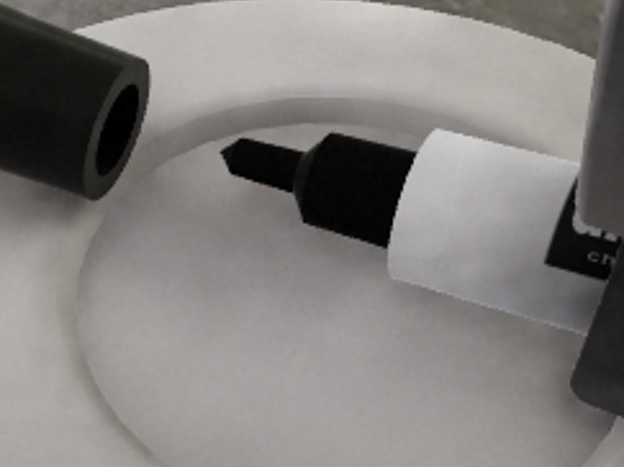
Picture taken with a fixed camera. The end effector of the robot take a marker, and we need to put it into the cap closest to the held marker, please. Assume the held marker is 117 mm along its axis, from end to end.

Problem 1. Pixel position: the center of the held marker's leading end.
x=219, y=151

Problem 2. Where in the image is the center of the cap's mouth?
x=117, y=130

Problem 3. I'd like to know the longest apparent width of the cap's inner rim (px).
98 px

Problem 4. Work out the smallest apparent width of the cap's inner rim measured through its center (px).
29 px

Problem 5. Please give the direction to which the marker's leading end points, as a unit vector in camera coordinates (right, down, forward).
[-0.85, -0.30, 0.43]

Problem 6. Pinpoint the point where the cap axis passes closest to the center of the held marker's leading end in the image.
x=223, y=167

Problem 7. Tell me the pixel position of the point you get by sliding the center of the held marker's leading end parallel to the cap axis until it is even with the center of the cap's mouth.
x=111, y=113

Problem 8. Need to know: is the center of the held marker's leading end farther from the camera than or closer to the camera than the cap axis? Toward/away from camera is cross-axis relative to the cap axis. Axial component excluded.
closer

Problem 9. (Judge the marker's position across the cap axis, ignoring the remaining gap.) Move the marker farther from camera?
Yes

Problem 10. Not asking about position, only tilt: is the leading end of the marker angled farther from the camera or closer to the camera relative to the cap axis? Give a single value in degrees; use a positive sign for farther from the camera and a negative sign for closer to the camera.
5

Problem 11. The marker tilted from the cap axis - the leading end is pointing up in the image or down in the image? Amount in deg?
down, 4 degrees
